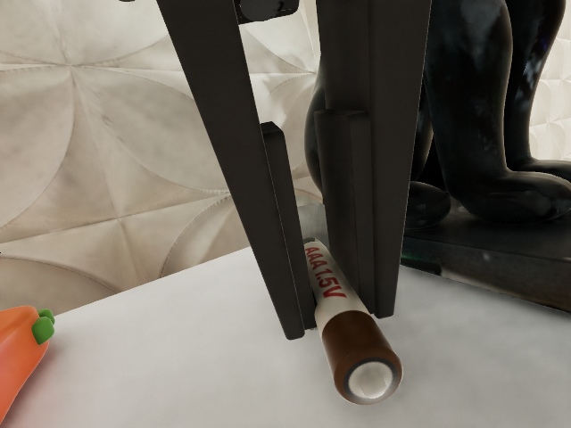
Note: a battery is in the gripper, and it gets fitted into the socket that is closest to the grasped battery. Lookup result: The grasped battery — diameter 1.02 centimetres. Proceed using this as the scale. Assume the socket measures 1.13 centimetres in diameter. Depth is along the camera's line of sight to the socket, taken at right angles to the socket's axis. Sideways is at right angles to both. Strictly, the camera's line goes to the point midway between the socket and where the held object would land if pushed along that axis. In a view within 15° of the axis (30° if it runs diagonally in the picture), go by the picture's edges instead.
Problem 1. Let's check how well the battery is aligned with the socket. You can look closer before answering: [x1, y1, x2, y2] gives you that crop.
[260, 180, 390, 310]
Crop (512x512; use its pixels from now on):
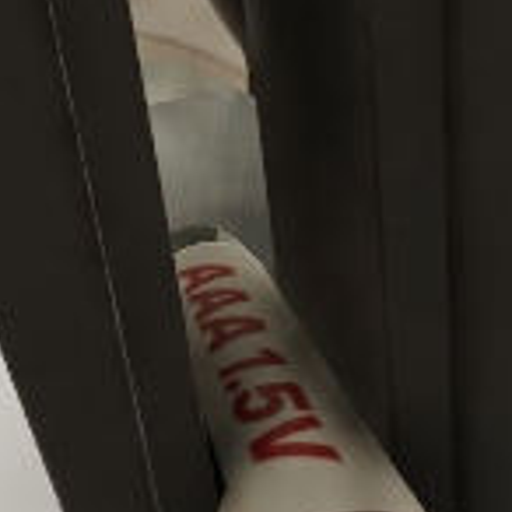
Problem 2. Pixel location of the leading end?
(209, 298)
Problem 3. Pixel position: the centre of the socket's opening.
(196, 287)
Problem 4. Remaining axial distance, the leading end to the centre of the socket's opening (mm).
7.8 mm
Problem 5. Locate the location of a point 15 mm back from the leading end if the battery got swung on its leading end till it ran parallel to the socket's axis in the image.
(254, 375)
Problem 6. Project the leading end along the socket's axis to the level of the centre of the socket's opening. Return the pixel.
(192, 269)
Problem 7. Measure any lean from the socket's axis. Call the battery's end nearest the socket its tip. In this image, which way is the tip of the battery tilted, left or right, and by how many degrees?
Right, 2 degrees
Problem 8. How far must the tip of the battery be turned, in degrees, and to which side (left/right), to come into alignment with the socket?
2 degrees, left
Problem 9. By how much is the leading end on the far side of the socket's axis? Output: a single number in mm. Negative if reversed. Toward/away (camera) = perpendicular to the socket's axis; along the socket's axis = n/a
-1.7
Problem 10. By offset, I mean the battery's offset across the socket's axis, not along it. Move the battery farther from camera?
Yes
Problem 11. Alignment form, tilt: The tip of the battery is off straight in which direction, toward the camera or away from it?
The tip is off straight by 4° toward the camera.
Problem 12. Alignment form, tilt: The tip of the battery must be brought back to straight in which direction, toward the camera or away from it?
The tip must be brought back 4° away from the camera.
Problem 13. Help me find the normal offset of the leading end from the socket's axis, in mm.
1.7
